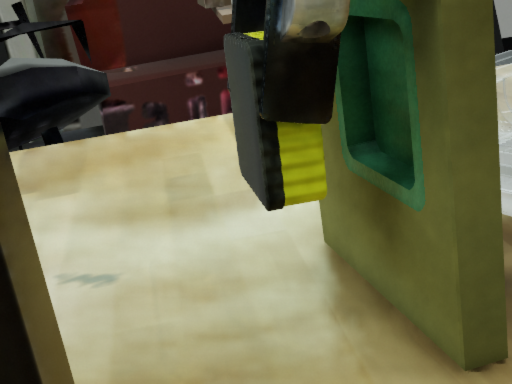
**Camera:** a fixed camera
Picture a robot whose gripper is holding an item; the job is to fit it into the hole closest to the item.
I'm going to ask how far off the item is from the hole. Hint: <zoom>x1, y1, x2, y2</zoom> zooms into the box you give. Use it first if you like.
<zoom>150, 0, 430, 280</zoom>
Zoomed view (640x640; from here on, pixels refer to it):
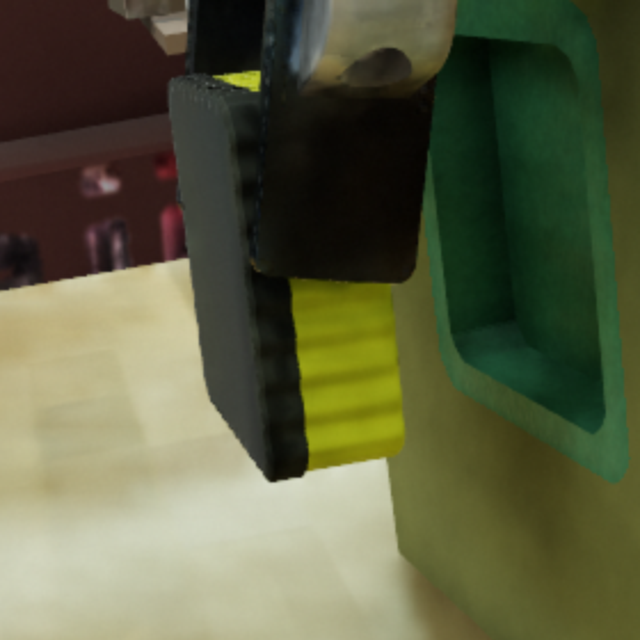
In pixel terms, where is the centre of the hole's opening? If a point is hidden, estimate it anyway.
(505, 222)
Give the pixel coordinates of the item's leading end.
(344, 249)
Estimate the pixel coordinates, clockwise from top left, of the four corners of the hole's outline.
(416, 30), (575, 46), (608, 443), (452, 355)
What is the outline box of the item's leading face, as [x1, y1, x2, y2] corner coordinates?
[287, 63, 410, 464]
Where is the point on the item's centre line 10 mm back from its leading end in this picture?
(277, 259)
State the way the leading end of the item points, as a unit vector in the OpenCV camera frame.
[0.97, -0.17, 0.15]
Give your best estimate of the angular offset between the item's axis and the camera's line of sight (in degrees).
76.8
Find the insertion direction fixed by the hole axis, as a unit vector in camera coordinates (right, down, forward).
[0.95, -0.22, 0.22]
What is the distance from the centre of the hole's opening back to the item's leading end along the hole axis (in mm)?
22.0
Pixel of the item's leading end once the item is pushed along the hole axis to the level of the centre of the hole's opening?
(484, 220)
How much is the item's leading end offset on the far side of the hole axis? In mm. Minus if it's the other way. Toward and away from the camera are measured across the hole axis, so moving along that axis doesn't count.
7.4
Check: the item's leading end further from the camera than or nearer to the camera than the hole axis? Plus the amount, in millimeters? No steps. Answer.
7.4 mm further
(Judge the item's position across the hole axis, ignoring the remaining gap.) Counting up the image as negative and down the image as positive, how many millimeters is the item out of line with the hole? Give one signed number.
-1.0 mm
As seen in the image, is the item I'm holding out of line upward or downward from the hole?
upward
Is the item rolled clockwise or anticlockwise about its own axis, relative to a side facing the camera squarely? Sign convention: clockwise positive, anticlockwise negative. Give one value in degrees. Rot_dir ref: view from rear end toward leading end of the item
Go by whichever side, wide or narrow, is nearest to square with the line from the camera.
11.1
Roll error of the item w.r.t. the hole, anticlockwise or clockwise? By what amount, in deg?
1.1° anticlockwise
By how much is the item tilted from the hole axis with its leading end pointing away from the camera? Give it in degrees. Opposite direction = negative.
-4.1
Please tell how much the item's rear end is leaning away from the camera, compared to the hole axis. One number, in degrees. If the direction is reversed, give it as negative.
4.1
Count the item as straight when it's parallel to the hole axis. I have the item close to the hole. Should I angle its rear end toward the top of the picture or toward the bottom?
Bottom
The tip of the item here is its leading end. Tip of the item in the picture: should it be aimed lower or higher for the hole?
higher
